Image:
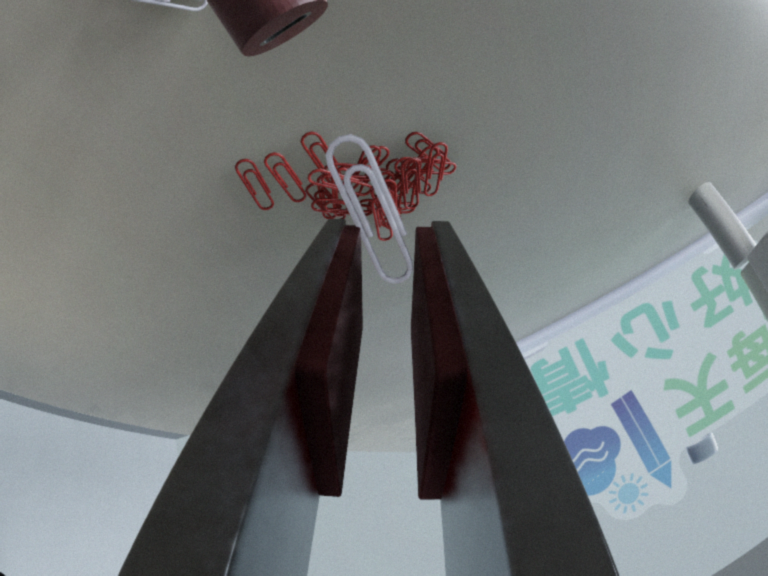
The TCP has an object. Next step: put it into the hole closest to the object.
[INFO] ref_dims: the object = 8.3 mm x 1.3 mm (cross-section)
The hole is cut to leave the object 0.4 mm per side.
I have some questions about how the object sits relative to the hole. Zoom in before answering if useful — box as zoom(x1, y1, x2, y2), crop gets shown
zoom(160, 0, 510, 350)
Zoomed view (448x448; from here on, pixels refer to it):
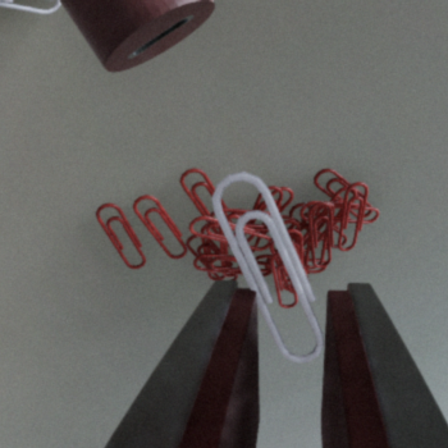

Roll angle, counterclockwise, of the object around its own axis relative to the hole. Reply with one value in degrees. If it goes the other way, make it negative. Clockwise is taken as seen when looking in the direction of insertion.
0

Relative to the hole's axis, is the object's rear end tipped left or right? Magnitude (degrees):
7° left

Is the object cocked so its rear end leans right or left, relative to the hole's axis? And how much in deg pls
7° left

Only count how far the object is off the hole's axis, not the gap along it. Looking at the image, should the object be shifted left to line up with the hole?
No

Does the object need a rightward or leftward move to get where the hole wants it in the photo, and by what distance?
Rightward, 2.3 mm

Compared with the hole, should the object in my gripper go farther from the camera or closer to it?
It should go farther from the camera.
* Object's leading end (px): (229, 174)
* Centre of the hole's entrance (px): (160, 36)
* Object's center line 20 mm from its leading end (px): (287, 301)
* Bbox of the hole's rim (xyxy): [133, 18, 188, 55]
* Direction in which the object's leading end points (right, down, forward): [-0.39, -0.82, -0.42]
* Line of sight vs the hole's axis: 74°
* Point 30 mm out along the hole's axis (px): (270, 209)

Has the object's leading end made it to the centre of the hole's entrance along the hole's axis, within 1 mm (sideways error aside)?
No
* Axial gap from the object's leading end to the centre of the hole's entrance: 22.5 mm
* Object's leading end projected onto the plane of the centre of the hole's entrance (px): (142, 40)
